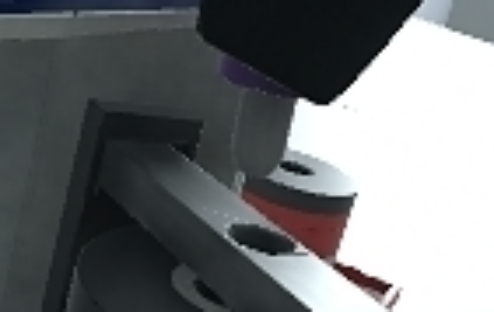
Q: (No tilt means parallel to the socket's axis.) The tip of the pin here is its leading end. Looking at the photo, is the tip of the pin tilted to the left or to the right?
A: To the right.
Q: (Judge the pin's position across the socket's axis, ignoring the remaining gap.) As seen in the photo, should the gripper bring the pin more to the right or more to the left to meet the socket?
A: It should bring it more to the right.
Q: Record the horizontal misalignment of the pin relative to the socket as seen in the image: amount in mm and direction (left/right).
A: 4.3 mm left
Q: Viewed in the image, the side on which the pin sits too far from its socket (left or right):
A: Left
